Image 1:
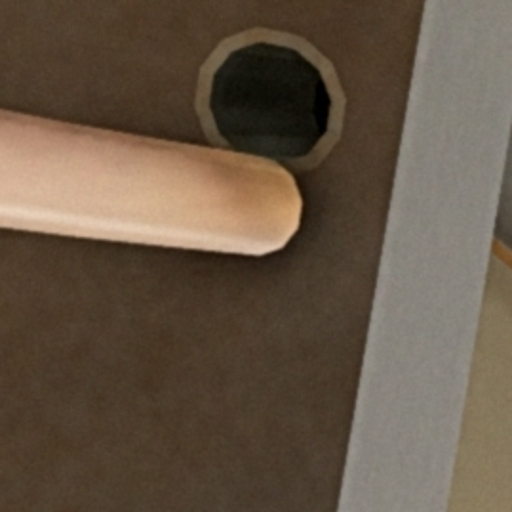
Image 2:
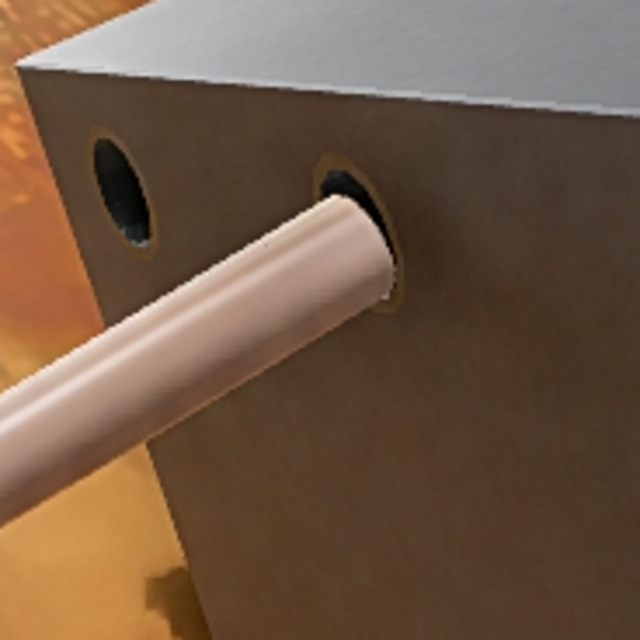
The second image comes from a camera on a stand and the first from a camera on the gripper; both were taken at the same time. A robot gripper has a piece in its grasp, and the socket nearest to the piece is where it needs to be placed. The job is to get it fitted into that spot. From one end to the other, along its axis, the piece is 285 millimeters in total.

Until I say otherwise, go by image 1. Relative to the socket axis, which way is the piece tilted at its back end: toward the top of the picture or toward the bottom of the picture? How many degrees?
Up, 3.3 deg
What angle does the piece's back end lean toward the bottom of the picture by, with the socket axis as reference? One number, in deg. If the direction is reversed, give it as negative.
-3.3
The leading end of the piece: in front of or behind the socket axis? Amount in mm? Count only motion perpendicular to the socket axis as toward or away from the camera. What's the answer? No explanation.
In front, 0.2 mm
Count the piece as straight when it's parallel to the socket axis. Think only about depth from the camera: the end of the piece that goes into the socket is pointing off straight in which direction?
Toward the camera
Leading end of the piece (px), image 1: x=257, y=204
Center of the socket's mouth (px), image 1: x=269, y=102
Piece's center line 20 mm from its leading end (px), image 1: x=159, y=192
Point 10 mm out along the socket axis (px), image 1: x=233, y=99
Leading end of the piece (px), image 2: x=366, y=242
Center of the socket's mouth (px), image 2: x=357, y=234
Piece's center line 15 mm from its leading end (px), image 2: x=208, y=333
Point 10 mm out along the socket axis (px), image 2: x=255, y=282
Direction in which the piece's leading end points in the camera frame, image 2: [0.86, -0.49, 0.13]
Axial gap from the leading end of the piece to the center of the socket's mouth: 3.9 mm
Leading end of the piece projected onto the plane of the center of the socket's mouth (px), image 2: x=407, y=223
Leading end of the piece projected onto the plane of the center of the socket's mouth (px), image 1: x=270, y=204
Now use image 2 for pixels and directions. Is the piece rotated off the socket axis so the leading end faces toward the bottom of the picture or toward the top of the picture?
Up
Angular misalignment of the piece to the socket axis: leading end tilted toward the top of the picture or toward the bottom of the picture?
Up
